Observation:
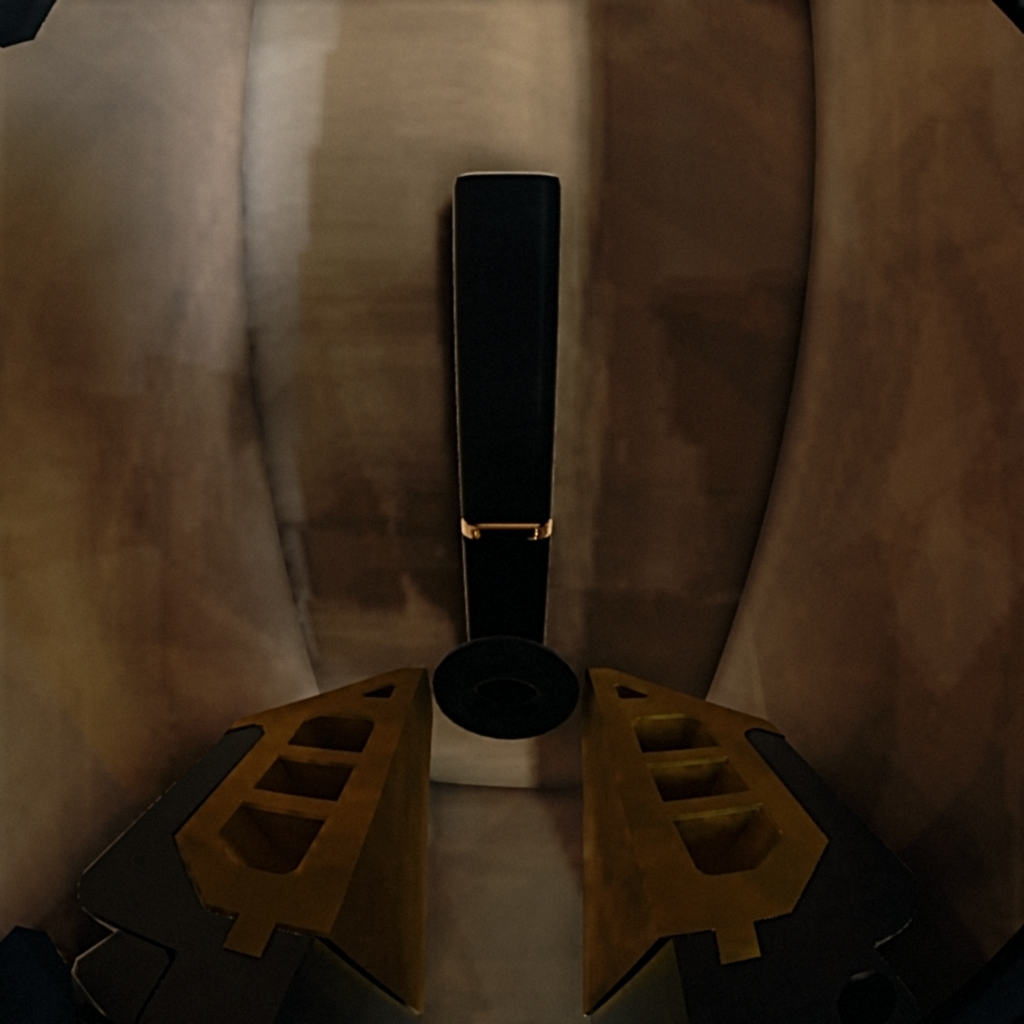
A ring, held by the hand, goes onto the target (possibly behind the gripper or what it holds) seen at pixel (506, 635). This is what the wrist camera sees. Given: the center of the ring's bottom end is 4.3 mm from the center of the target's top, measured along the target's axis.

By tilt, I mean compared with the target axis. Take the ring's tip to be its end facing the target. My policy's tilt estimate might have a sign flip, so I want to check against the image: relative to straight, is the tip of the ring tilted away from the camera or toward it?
The tip is tilted toward the camera.

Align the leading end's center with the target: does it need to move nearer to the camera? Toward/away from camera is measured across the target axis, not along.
Yes
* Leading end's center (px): [506, 678]
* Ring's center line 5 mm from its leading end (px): [506, 700]
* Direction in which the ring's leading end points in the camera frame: [0.01, -0.55, 0.84]
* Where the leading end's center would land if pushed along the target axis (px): [507, 662]
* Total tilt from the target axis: 5 degrees
